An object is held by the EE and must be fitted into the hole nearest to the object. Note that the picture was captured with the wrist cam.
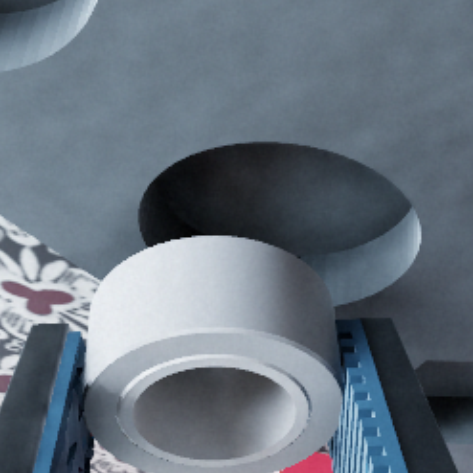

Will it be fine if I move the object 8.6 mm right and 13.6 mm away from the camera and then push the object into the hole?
Not yet. That move goes the wrong way. Tilt the object's back end 7° left and 11° away from the camera, pivoting on its leading end. Move the object 8.6 mm right and 13.6 mm toward the camera. Then slide it straight in.
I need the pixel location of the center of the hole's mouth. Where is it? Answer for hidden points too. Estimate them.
(277, 236)
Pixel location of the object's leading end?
(212, 320)
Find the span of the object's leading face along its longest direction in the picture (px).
244 px
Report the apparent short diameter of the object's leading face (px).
158 px
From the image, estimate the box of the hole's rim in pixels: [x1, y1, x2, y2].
[138, 142, 420, 309]
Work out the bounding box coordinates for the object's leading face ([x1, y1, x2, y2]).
[89, 234, 333, 392]
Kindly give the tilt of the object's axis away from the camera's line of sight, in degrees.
49°
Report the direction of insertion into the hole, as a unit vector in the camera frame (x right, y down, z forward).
[0.12, -0.85, 0.52]
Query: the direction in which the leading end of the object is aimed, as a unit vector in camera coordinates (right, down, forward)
[-0.02, -0.74, 0.67]
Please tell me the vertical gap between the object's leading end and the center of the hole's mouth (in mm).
8.6 mm
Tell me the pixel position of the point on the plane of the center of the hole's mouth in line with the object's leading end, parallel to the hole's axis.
(218, 276)
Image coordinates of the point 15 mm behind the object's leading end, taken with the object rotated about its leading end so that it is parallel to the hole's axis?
(200, 404)
